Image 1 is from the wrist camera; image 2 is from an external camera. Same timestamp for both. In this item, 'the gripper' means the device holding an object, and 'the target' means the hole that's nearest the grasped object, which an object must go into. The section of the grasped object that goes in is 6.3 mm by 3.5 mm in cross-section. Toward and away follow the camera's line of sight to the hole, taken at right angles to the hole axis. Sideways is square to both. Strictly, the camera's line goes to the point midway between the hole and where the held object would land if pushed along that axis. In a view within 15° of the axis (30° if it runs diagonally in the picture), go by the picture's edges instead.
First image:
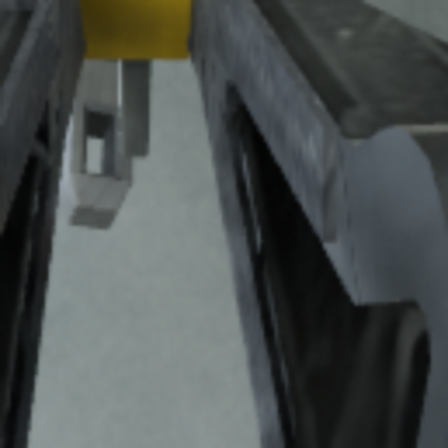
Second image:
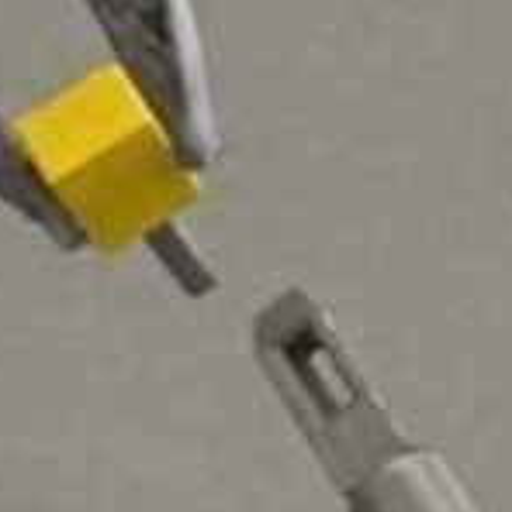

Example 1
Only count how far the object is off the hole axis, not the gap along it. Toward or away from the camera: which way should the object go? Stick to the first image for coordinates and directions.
Away from the camera
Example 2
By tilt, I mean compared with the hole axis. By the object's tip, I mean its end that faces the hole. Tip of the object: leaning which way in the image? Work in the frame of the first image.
Right
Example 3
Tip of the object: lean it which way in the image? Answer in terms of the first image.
Left
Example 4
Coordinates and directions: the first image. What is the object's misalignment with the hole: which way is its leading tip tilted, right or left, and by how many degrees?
Right, 13.8 degrees
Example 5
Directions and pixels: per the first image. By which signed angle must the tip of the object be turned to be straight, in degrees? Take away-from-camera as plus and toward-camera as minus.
-7.2°
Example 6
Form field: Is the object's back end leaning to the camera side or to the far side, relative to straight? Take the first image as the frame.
The back end leans 7.2° to the camera side.
